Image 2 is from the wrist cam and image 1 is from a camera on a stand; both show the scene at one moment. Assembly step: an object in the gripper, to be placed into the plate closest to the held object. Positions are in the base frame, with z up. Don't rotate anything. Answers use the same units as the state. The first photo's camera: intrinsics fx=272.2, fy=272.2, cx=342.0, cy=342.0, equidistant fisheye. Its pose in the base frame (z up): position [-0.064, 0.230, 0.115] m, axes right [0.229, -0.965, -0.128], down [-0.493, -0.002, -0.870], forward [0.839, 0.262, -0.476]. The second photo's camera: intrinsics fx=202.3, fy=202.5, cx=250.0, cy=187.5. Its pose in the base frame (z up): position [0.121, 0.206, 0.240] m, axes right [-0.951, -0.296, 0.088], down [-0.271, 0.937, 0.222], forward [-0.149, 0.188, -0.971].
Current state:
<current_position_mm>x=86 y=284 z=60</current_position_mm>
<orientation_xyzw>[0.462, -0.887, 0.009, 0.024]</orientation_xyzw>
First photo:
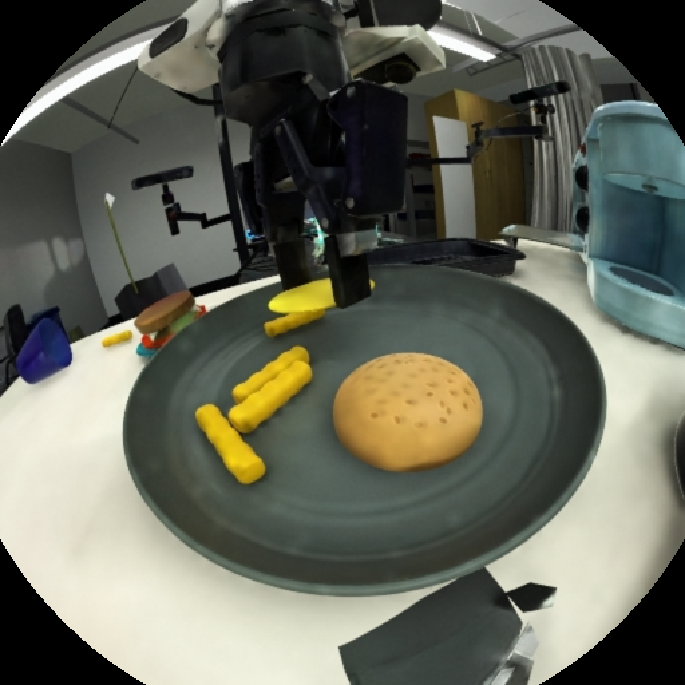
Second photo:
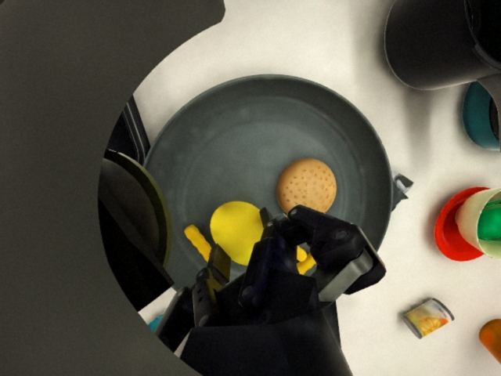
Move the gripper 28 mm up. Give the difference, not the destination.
x=0 y=0 z=28
